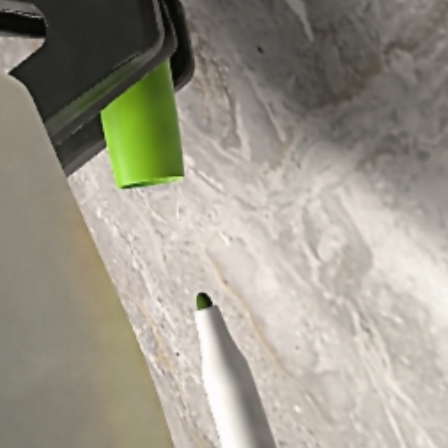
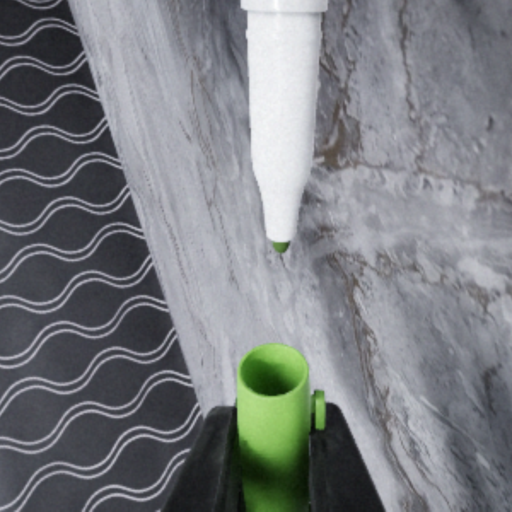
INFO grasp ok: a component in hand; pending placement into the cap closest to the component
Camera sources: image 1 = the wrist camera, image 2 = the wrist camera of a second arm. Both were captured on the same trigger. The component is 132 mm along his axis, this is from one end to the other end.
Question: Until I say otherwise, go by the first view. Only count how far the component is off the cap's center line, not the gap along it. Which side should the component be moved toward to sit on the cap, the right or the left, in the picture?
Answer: left

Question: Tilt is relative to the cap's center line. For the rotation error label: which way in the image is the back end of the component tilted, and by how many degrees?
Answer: Right, 8°
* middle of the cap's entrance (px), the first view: [151, 183]
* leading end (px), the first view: [200, 291]
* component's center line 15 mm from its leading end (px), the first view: [228, 379]
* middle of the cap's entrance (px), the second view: [273, 369]
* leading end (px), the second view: [280, 253]
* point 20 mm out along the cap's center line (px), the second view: [269, 265]
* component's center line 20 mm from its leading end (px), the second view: [282, 113]
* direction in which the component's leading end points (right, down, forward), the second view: [-0.02, 0.91, 0.41]
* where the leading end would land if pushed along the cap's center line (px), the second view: [282, 346]
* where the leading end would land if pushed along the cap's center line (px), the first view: [181, 177]
